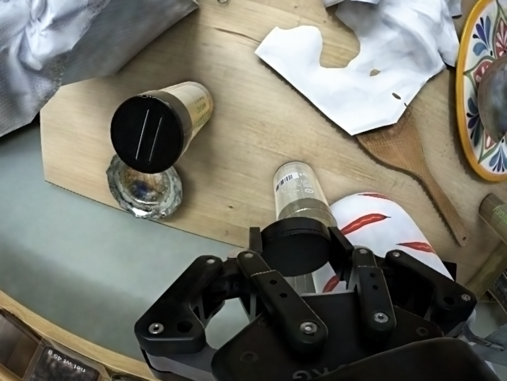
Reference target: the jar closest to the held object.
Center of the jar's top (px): [309, 239]
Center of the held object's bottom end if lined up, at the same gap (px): [311, 250]
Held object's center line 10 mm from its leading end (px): [295, 254]
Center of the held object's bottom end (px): [293, 242]
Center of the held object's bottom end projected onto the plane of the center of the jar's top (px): [291, 231]
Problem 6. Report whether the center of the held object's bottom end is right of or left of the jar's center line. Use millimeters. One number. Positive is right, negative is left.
-11
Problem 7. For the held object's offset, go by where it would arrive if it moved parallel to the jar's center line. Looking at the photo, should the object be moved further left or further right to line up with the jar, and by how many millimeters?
Further right, 11 mm
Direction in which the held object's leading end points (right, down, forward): [-0.02, -0.63, 0.77]
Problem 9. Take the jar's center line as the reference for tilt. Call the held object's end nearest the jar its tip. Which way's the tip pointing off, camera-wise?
Toward the camera.
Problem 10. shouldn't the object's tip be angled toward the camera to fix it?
no
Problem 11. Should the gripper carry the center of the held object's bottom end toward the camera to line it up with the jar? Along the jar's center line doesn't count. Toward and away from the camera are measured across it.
No
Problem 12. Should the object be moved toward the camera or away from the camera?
away from the camera
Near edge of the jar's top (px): [304, 215]
